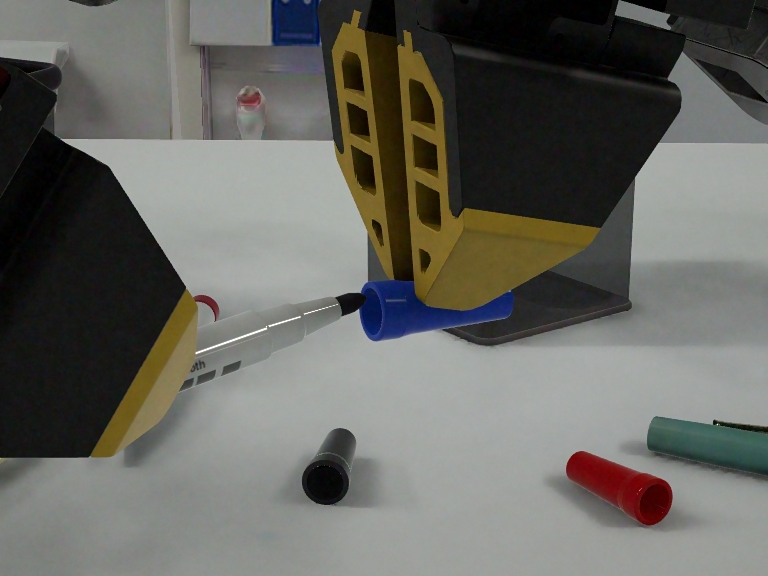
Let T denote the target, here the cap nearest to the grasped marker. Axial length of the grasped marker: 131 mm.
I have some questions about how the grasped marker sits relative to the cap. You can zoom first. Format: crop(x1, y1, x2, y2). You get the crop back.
crop(260, 190, 430, 360)
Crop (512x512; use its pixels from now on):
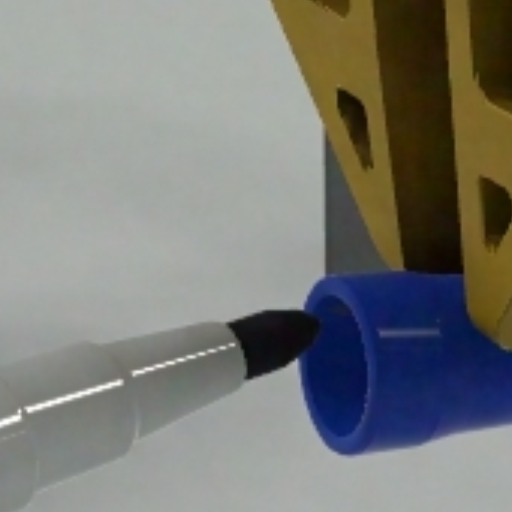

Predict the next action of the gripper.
Swing the grasped marker's rear end 11.6° toward the top of the picture and 7.8° away from the viewer, pivoting on its leading end. Move the grasped marker 3.3 mm toward the bottom of the picture and 3.4 mm away from the viewer. Then push it straight in.
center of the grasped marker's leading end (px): (317, 323)
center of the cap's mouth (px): (335, 366)
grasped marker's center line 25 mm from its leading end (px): (41, 420)
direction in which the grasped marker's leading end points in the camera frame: [0.79, -0.28, 0.54]
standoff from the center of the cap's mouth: 2.7 mm
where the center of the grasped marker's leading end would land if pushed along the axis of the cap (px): (349, 320)
